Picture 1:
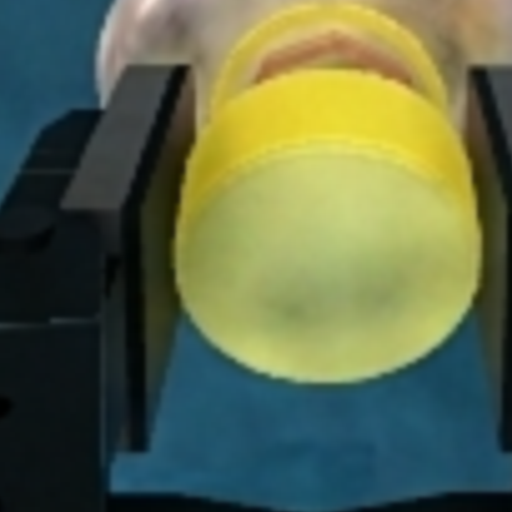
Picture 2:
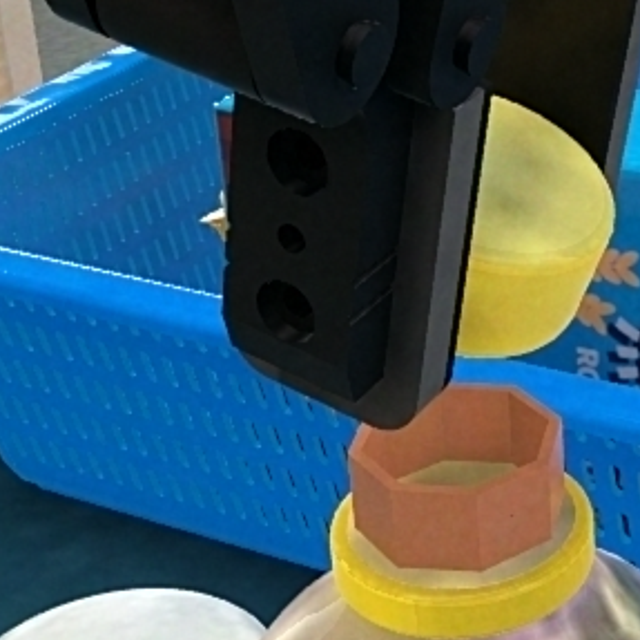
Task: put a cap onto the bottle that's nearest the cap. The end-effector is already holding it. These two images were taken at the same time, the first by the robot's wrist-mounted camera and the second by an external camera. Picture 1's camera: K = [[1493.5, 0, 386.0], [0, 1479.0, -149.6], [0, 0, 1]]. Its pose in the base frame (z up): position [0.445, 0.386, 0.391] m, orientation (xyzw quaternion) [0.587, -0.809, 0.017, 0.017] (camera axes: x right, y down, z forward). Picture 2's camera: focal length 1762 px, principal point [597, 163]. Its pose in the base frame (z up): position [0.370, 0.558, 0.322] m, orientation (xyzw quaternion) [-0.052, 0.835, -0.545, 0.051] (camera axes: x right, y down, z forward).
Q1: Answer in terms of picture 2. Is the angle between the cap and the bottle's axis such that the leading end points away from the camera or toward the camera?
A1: Away
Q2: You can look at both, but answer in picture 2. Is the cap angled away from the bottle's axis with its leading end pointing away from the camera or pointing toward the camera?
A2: Away
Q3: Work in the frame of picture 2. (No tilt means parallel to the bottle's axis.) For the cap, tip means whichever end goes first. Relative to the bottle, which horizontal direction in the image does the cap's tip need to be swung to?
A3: Right
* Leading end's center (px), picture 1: [327, 184]
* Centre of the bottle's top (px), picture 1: [330, 142]
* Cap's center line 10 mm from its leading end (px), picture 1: [328, 246]
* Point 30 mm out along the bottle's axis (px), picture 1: [332, 200]
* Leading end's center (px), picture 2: [444, 266]
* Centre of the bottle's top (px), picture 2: [456, 435]
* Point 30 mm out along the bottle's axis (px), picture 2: [438, 189]
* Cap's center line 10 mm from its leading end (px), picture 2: [473, 194]
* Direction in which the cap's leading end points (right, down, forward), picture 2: [-0.34, 0.77, 0.54]
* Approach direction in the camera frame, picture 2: [0.03, 0.92, 0.40]
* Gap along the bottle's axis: 21.3 mm
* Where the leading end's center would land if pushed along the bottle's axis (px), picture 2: [456, 437]
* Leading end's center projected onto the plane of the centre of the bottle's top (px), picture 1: [326, 144]
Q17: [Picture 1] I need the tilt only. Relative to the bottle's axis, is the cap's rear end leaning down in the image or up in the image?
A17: Down
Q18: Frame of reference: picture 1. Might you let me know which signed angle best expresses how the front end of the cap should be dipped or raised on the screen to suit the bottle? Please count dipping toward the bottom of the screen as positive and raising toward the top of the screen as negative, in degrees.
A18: +24°
